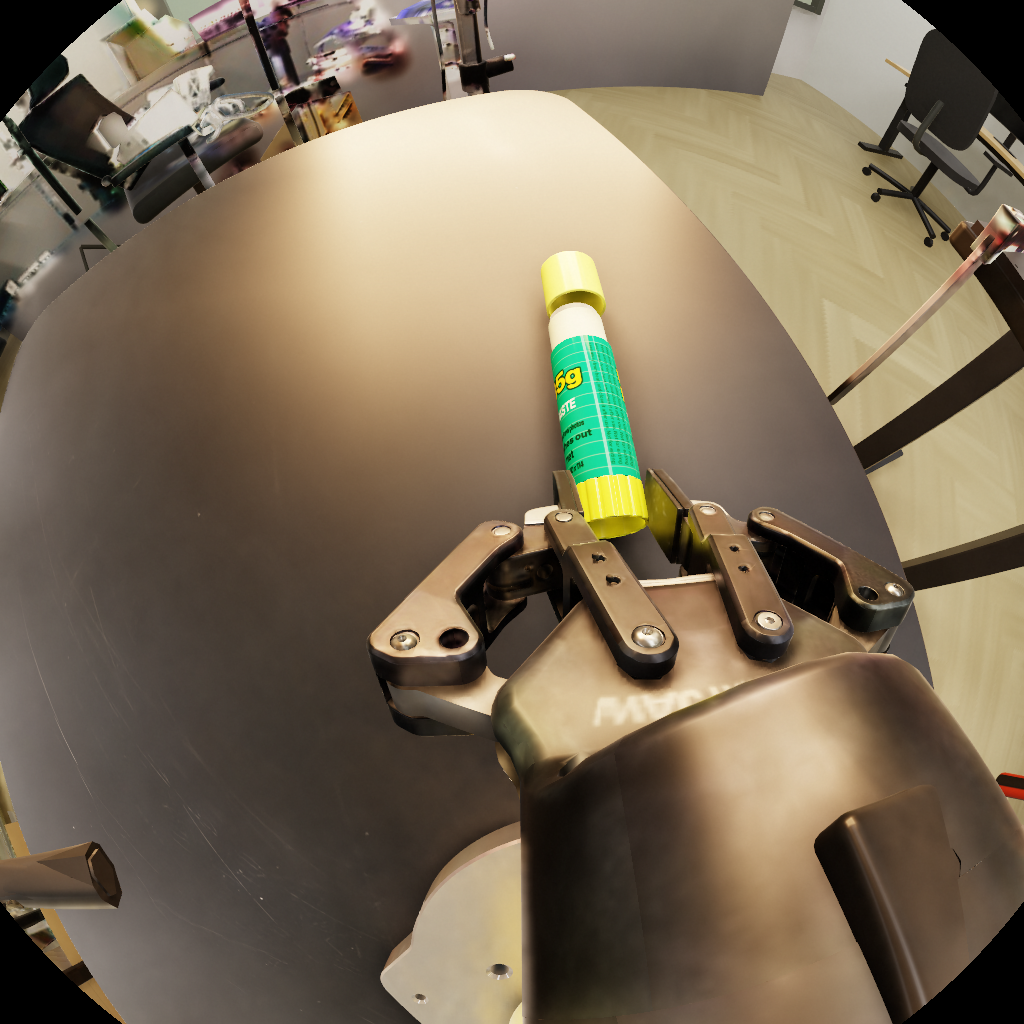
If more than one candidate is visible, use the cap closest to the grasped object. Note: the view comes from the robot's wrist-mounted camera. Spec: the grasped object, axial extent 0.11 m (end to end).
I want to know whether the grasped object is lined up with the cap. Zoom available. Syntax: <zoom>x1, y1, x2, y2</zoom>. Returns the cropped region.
<zoom>350, 210, 650, 510</zoom>
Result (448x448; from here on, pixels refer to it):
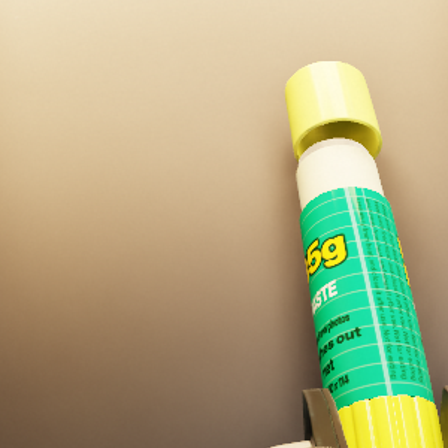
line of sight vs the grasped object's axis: 47°
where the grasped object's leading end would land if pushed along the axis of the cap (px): [332, 154]
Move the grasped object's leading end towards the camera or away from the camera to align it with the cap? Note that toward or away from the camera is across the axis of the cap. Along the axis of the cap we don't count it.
towards
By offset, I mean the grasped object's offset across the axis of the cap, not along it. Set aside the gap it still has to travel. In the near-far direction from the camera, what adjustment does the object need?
Move it nearer the camera.
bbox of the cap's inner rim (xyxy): [298, 121, 378, 172]
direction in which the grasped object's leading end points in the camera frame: [-0.07, -0.94, 0.34]
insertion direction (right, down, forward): [-0.08, -0.96, 0.26]
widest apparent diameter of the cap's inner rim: 82 px
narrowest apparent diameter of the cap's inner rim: 51 px
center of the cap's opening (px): [338, 148]
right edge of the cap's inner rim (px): [379, 141]
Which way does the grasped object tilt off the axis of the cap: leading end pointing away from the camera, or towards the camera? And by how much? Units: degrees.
away, 4°
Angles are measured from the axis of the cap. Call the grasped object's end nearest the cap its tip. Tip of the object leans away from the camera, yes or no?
Yes
